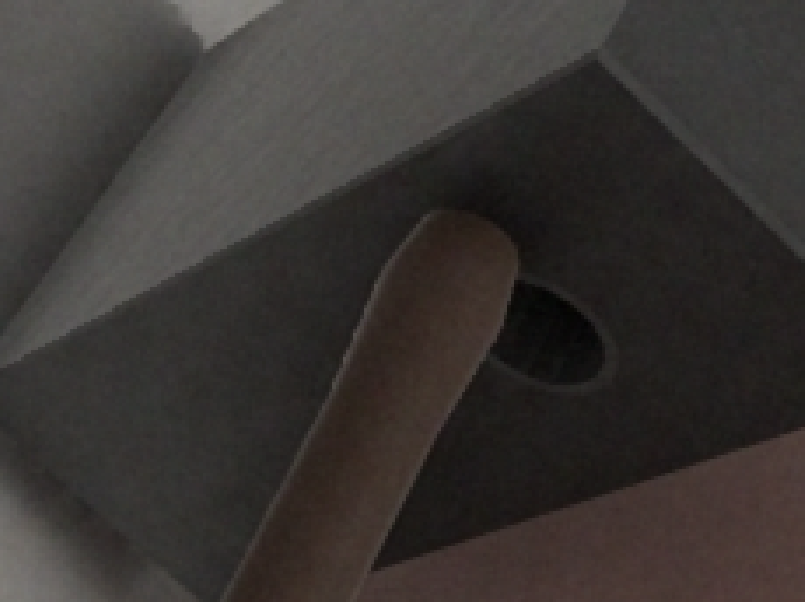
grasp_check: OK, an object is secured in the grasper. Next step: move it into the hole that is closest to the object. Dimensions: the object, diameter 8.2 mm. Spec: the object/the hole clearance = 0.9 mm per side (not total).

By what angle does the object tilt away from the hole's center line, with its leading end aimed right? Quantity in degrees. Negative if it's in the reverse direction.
-2

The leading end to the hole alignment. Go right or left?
Right

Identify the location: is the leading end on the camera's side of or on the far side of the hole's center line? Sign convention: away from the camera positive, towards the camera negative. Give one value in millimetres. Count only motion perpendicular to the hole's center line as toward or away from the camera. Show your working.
Leading end at [470, 244], hole at [534, 332]
Gap along the axis ≈ 1.5 mm
Pushed straight in, it lands at [479, 228]
Its miss has a component of 63.2 px towards the camera
Scale that way ≈ 8.8 px/mm
Offset = 63.2 / 8.8 = 7.2 mm
=> -7.2

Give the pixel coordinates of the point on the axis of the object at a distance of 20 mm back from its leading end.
[341, 494]

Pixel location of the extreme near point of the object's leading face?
[485, 215]

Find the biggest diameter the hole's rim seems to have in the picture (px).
152 px

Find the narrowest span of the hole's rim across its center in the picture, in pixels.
85 px

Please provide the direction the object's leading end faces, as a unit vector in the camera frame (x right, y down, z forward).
[0.39, -0.68, 0.63]

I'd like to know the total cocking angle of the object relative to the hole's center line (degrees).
3°
